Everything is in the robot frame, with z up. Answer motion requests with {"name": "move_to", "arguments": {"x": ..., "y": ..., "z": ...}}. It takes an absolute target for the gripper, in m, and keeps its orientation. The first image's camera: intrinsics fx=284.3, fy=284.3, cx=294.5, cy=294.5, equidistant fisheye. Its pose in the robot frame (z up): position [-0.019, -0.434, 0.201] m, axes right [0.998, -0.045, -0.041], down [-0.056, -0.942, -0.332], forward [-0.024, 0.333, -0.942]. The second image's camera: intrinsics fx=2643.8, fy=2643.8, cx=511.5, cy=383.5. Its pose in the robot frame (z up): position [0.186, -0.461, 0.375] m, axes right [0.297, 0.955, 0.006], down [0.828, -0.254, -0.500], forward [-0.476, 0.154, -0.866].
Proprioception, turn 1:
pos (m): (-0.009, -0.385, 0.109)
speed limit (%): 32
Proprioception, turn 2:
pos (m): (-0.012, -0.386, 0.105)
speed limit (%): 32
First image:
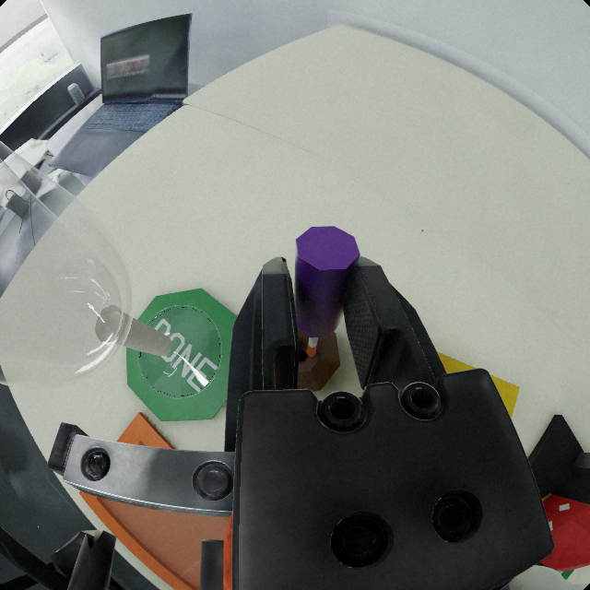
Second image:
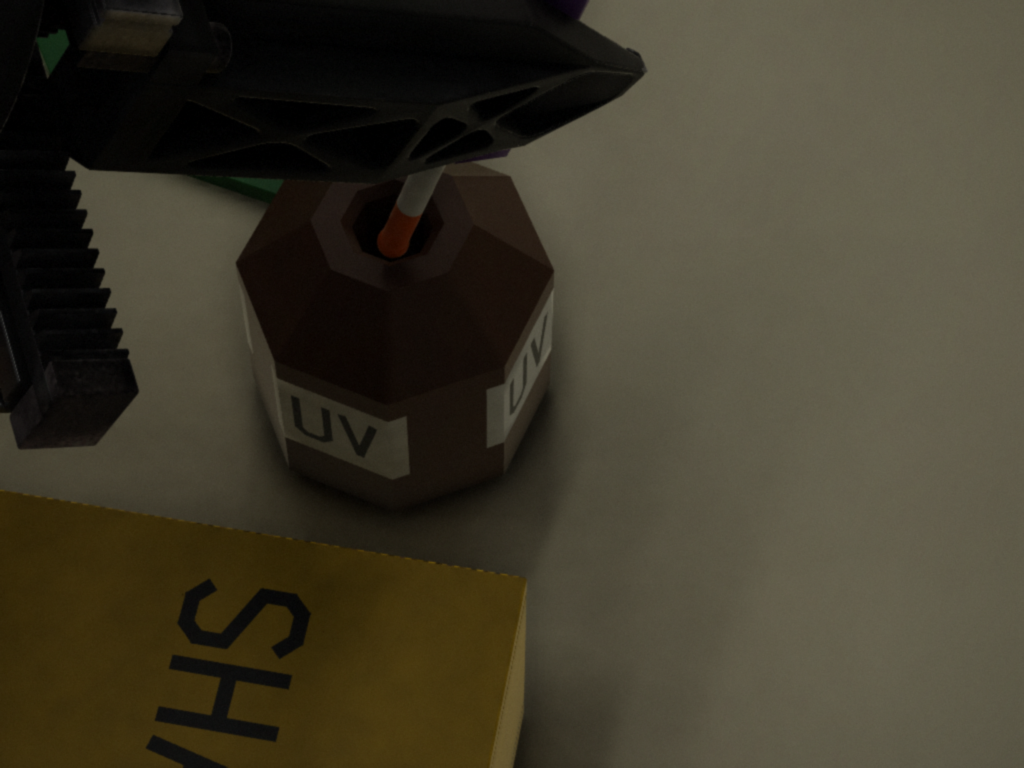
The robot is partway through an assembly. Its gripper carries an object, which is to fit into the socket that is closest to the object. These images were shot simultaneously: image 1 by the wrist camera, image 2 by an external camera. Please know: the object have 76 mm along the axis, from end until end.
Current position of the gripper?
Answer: (-0.012, -0.386, 0.105)
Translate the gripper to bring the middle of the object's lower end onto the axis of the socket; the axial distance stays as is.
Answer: {"name": "move_to", "arguments": {"x": -0.018, "y": -0.384, "z": 0.105}}
